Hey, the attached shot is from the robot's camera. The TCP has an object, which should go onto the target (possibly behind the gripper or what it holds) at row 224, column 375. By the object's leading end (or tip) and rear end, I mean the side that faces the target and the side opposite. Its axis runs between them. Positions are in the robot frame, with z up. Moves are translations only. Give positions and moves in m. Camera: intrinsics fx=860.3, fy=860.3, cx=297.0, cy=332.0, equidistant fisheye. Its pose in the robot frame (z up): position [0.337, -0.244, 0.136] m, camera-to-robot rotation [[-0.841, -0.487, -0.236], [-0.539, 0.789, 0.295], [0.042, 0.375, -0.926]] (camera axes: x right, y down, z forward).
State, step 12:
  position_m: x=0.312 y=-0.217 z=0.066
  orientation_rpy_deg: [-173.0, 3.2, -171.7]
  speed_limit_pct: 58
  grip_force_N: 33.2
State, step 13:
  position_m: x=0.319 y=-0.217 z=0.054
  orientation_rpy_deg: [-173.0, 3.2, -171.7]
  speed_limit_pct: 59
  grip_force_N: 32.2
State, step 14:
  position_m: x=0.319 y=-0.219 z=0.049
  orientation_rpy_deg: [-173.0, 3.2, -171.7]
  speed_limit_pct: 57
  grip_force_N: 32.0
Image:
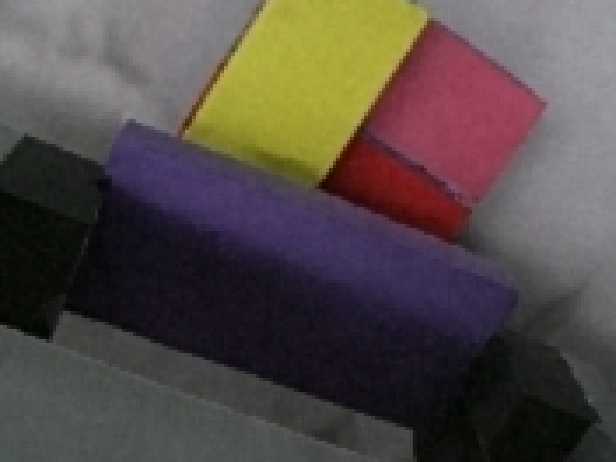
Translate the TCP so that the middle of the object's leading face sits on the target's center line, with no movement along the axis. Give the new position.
x=0.305 y=-0.223 z=0.049
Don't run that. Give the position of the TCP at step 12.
x=0.312 y=-0.217 z=0.066
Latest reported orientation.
[-173.0, 3.2, -171.7]
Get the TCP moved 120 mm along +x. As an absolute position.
x=0.439 y=-0.219 z=0.049
